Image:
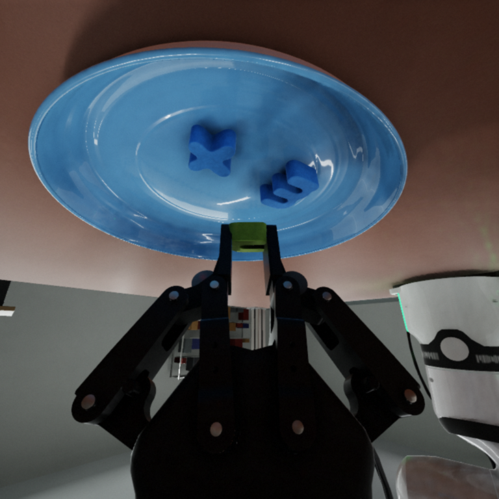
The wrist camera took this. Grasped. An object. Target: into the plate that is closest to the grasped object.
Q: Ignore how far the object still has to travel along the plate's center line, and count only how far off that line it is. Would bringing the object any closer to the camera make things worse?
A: Yes

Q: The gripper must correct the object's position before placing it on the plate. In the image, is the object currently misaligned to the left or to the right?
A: To the right

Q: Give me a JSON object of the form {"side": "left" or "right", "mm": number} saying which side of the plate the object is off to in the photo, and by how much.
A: {"side": "right", "mm": 13.0}
